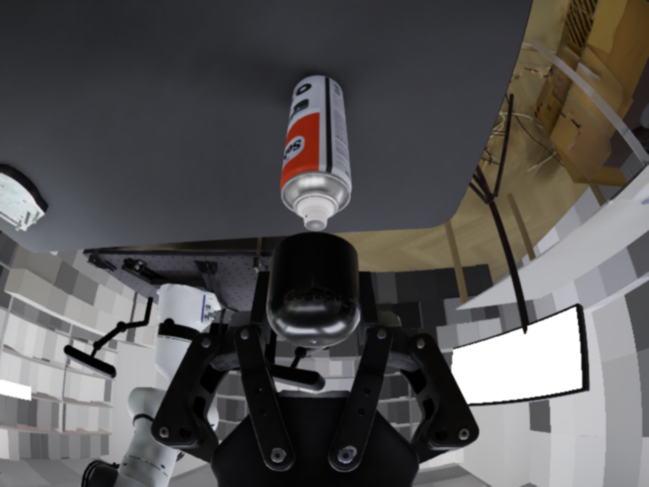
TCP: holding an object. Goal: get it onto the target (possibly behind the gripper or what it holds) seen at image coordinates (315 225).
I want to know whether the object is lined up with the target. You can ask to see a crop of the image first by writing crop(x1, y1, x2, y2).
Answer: crop(200, 150, 400, 350)
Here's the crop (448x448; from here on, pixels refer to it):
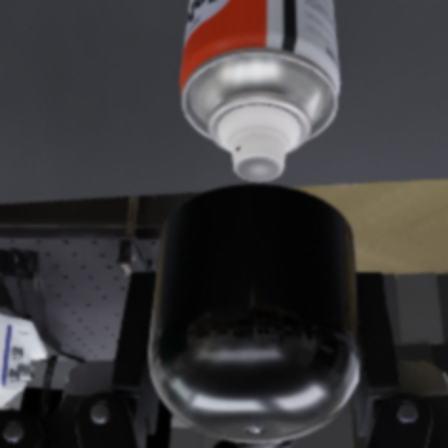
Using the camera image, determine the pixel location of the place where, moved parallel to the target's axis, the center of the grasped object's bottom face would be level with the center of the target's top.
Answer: x=257, y=163
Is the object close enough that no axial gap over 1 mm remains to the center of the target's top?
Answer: No
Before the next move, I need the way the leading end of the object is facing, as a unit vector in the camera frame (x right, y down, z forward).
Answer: [-0.01, -0.78, 0.62]
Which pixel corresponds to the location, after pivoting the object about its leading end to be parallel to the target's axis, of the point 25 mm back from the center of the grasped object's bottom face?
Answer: x=255, y=333
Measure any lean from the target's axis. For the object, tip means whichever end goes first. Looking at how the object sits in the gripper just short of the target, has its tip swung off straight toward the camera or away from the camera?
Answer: Its tip has swung 9° away from the camera.
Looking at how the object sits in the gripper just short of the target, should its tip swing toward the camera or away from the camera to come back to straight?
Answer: Its tip should swing 9° toward the camera.
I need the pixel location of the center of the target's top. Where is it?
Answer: x=258, y=170
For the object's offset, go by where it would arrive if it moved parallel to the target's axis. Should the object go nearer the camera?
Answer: No
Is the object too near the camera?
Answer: Yes
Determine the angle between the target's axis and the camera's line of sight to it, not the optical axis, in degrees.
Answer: 57
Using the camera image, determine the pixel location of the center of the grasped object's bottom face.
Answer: x=256, y=246
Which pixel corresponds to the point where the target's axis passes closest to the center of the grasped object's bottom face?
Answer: x=257, y=251
